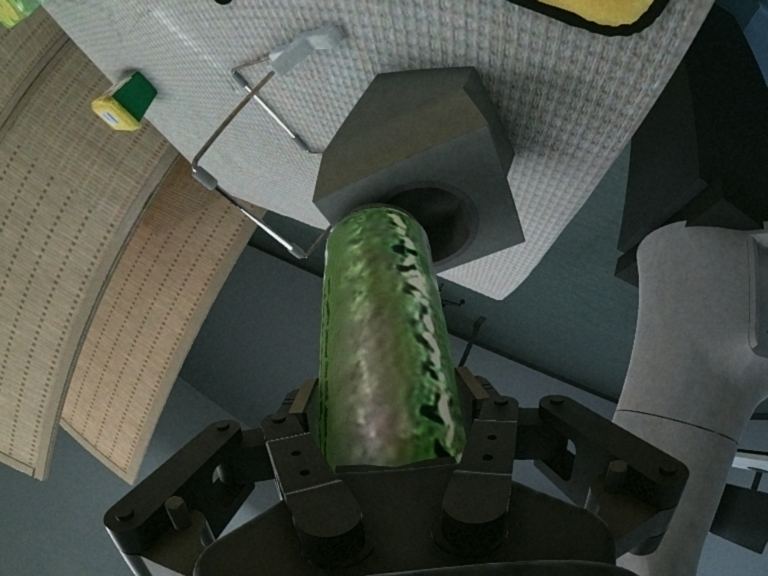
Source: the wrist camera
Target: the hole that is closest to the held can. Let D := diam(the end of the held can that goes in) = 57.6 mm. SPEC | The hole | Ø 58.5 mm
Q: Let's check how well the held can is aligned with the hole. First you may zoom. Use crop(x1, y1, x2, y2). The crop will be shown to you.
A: crop(180, 100, 600, 520)
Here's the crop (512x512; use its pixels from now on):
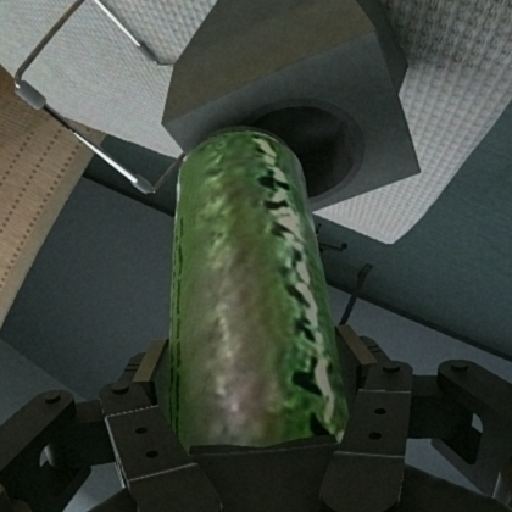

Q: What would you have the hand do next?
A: Shift the held can 26.8 mm right and 0.9 mm to the near side. Then guide it straight in.
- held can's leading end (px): (239, 169)
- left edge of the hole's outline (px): (233, 164)
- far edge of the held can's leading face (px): (245, 206)
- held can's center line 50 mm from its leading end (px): (245, 256)
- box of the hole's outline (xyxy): [234, 106, 356, 200]
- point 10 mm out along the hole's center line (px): (298, 172)
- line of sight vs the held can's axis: 43°
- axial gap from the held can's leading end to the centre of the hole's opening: 3.5 mm
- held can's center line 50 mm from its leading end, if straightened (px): (242, 255)
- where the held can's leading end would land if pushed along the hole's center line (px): (239, 165)
